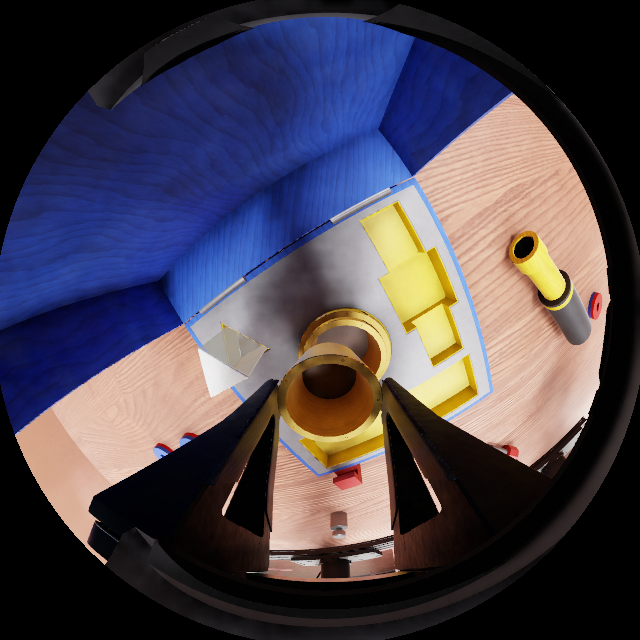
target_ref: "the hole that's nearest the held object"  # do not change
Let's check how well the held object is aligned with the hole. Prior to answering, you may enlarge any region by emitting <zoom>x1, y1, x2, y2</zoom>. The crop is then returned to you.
<zoom>250, 260, 430, 440</zoom>
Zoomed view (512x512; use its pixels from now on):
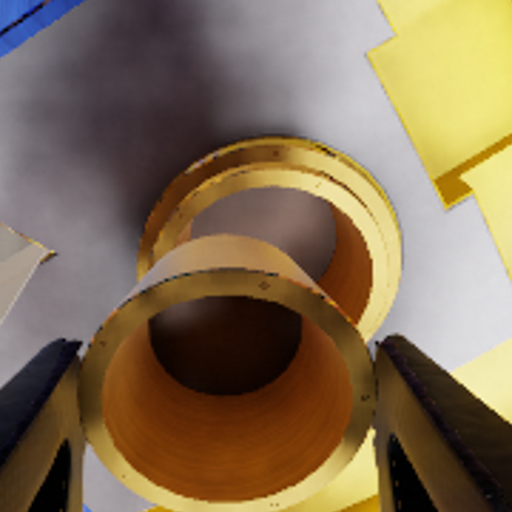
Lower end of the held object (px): (225, 321)
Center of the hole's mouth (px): (270, 285)
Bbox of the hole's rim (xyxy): [166, 186, 373, 371]
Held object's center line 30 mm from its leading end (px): (227, 409)
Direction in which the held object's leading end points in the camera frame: [0.03, -0.20, 0.98]
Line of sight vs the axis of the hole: 27.2°
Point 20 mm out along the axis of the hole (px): (277, 335)
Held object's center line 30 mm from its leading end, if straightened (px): (225, 423)
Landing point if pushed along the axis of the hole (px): (225, 284)
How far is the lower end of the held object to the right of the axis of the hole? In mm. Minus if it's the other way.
-9.2
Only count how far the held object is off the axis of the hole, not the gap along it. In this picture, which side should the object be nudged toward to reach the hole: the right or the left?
It should be nudged toward the right.
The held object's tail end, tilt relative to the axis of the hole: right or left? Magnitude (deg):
Right, 0.9°
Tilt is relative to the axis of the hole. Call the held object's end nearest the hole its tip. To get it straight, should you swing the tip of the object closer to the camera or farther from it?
closer
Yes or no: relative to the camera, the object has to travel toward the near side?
No
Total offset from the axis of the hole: 9.3 mm
